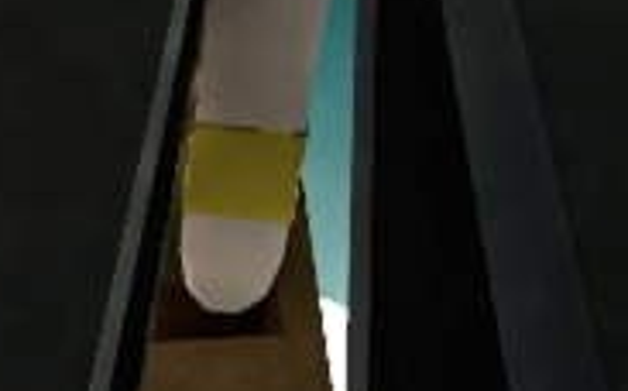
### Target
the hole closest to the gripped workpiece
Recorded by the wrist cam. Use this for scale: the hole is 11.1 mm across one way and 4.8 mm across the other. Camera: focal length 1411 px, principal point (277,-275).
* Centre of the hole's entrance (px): (212,310)
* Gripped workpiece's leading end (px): (224,301)
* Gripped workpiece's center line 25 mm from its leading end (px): (257,54)
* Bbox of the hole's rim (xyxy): [143, 279, 282, 342]
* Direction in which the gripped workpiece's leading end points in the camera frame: [-0.11, 0.90, 0.42]
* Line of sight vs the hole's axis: 27°
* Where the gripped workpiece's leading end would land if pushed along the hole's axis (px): (222,310)
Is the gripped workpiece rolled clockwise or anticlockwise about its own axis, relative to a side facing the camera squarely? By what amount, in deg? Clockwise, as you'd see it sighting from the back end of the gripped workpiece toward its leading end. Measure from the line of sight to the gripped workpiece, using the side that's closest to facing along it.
Anticlockwise, 4°
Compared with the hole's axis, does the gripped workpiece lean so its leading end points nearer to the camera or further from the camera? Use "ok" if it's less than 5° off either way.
Nearer
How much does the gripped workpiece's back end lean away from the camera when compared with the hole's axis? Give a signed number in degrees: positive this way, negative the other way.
15
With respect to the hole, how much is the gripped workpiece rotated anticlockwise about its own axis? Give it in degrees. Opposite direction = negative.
-9
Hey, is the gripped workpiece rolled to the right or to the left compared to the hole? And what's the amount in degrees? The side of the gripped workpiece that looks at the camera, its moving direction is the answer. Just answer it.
Left, 9°
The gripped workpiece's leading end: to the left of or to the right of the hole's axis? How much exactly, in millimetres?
Right, 0.8 mm
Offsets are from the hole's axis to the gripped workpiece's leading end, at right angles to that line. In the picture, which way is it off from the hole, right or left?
right
